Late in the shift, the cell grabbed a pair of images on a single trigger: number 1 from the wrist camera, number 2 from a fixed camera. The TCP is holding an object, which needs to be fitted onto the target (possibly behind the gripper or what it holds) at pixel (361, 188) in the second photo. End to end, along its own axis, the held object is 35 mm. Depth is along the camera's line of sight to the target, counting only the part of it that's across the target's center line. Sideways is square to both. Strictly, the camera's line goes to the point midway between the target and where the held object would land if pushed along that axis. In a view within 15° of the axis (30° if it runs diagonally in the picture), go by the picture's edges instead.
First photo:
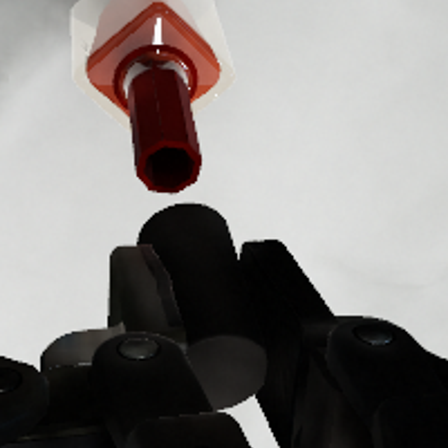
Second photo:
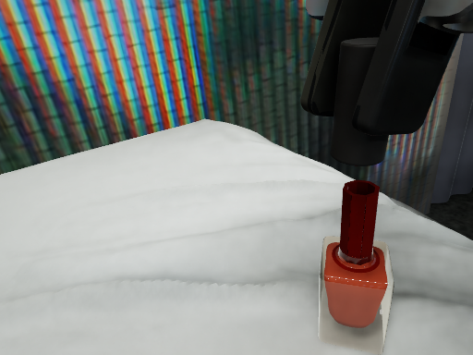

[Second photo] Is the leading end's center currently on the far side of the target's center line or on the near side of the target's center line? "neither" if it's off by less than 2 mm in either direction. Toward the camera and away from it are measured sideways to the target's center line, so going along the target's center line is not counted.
Near side

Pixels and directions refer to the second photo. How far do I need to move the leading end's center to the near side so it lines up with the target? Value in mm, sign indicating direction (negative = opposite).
-5

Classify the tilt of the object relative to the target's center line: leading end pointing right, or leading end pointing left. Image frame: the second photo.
Left

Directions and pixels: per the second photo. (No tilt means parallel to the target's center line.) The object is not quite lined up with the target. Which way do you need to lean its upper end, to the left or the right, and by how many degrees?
To the left, 3°

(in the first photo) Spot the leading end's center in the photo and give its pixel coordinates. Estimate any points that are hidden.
[183, 240]

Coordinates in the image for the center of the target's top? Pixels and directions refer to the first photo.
[169, 167]

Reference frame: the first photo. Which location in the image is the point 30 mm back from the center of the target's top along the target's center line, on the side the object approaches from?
[184, 272]

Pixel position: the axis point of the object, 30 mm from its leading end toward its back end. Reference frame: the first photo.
[211, 355]

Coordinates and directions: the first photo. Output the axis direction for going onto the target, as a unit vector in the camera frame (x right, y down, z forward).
[0.03, -0.49, 0.87]

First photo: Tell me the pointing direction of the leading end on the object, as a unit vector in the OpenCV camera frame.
[-0.02, -0.46, 0.89]

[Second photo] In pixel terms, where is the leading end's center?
[356, 154]

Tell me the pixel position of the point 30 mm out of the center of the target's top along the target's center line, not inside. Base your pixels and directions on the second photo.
[367, 106]

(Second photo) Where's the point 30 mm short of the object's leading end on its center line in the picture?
[370, 58]

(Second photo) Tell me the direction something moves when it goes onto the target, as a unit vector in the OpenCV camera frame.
[0.11, 0.88, 0.46]

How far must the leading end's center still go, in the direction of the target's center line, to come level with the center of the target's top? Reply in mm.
15 mm

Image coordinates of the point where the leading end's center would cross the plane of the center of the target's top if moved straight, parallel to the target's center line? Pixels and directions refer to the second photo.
[353, 194]

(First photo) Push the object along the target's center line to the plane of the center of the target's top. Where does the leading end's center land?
[175, 190]
